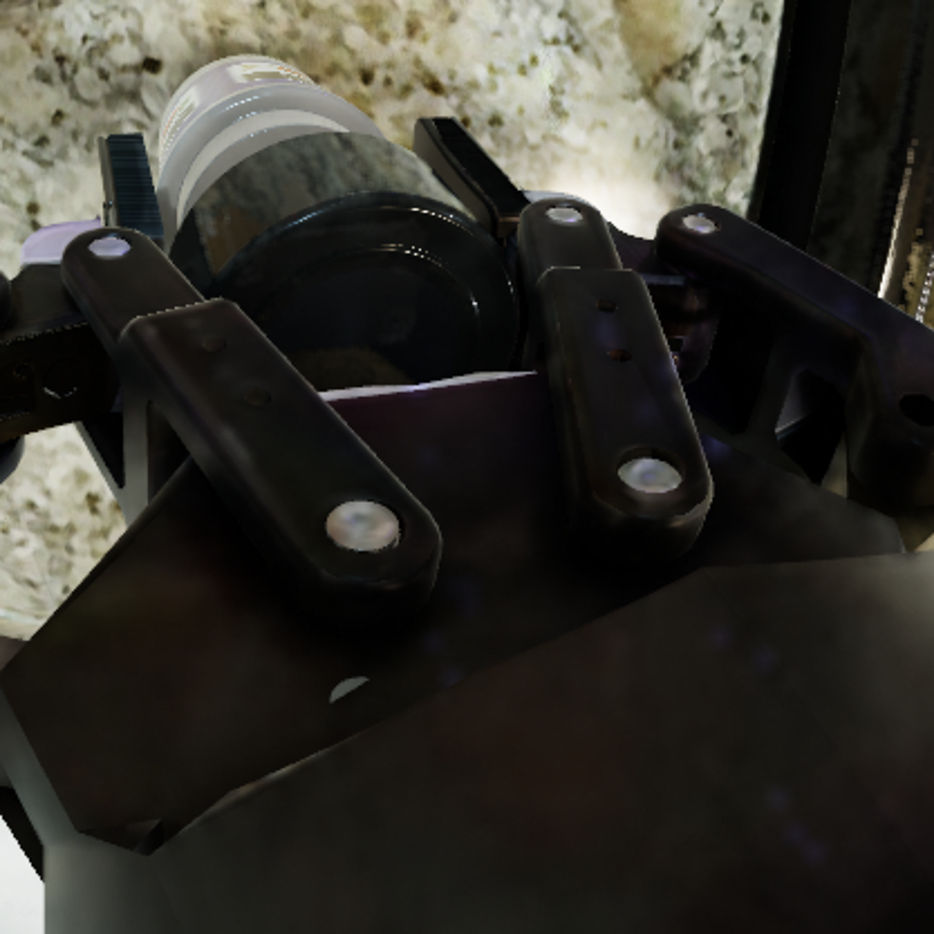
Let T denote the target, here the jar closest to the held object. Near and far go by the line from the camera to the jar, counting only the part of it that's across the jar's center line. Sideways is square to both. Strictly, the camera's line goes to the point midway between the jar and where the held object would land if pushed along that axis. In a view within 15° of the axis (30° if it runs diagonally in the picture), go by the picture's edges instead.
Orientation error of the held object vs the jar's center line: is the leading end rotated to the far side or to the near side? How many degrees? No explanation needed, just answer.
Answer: Near side, 14 degrees
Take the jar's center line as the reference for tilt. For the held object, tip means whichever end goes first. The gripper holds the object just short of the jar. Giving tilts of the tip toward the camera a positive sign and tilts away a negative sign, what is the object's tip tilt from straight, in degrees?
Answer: +14°
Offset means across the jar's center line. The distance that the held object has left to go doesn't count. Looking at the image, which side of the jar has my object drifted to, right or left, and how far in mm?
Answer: Right, 0.6 mm
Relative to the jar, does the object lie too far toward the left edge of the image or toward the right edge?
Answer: It lies too far toward the right edge.
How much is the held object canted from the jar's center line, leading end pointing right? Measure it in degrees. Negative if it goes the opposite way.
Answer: 0
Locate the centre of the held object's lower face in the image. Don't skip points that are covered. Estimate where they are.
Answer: [319, 278]
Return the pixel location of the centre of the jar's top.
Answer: [296, 240]
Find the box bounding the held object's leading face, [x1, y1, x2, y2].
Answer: [163, 131, 464, 406]
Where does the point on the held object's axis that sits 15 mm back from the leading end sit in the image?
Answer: [346, 333]
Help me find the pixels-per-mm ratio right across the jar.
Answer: 6.1
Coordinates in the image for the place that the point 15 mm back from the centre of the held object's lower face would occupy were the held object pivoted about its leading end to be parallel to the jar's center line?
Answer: [336, 311]
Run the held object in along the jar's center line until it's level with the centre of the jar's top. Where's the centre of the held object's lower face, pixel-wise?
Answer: [299, 239]
